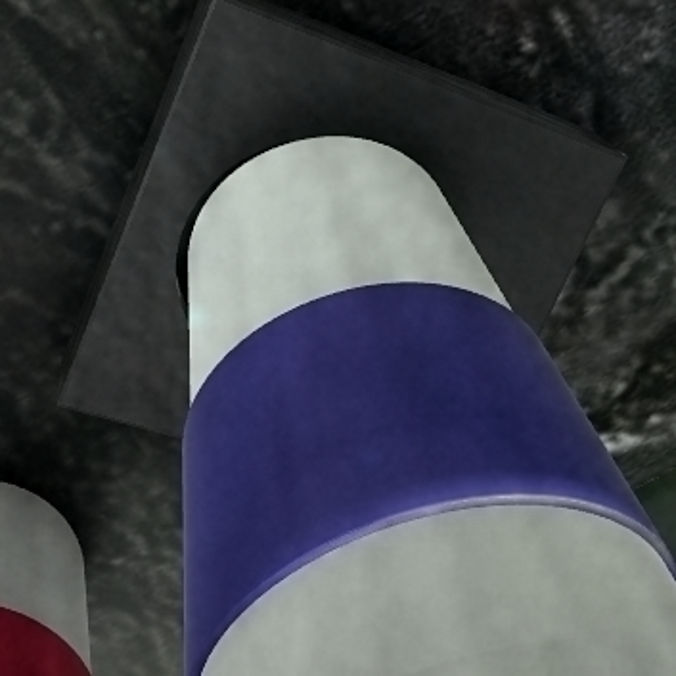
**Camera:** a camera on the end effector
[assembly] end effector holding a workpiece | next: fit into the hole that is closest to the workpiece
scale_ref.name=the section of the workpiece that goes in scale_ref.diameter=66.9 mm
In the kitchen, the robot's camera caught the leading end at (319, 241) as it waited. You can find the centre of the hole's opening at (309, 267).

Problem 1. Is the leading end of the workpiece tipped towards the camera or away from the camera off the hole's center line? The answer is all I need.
Towards

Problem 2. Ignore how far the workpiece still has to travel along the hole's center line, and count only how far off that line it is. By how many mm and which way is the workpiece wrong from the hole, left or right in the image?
4.8 mm right

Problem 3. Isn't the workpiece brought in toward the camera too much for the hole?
Yes

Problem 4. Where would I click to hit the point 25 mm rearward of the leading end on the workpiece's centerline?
(337, 305)

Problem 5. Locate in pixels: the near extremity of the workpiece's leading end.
(276, 144)

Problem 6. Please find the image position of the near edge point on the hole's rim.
(261, 150)

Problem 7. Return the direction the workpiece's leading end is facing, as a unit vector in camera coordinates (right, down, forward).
[-0.21, -0.59, 0.78]

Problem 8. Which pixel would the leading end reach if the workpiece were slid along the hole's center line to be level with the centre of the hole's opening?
(313, 227)
